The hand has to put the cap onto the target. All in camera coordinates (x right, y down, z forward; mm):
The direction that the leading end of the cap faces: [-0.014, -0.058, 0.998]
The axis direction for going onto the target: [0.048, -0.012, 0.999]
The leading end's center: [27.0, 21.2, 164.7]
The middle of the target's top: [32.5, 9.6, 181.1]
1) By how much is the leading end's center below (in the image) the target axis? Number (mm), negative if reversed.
+11.4

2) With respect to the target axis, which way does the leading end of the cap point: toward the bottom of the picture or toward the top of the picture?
Up

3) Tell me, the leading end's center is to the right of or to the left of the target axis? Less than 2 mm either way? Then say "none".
Left
